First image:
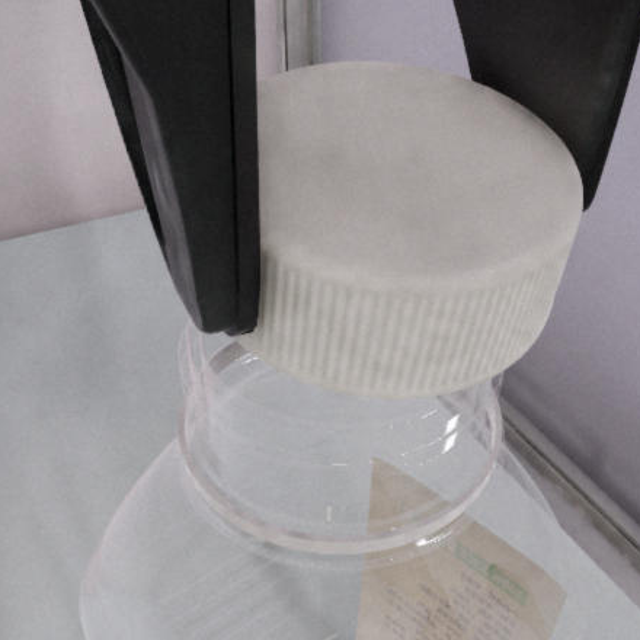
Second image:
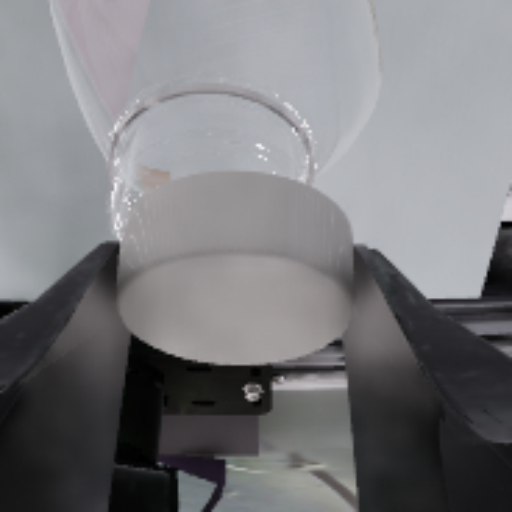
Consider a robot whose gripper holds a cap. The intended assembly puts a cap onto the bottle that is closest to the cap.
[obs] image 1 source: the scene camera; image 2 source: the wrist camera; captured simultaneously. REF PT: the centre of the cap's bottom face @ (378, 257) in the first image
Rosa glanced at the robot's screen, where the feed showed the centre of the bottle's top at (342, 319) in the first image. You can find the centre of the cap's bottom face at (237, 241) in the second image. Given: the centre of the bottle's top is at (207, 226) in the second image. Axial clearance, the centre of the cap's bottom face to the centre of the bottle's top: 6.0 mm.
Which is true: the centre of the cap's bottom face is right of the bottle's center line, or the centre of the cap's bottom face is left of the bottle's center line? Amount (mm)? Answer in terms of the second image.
Right, 5.6 mm

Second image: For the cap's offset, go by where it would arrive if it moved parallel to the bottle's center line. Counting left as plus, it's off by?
-5.6 mm

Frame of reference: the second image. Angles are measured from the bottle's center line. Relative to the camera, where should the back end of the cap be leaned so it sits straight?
Toward the camera

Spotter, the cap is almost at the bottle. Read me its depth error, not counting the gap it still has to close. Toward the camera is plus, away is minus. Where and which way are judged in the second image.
+2.3 mm

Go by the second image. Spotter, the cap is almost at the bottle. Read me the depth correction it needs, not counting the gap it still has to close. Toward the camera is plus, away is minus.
-2.3 mm
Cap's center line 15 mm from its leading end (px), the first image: (393, 153)
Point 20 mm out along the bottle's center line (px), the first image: (345, 167)
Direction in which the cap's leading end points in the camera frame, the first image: [-0.02, 0.82, 0.57]
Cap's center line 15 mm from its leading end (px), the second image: (234, 312)
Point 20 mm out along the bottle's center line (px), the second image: (202, 306)
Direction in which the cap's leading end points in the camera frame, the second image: [0.03, -0.79, 0.61]
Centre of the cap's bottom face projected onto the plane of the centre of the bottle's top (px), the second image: (237, 219)
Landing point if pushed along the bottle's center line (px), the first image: (376, 297)

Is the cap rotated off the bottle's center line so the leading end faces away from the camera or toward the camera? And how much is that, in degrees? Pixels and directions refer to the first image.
Away, 9°
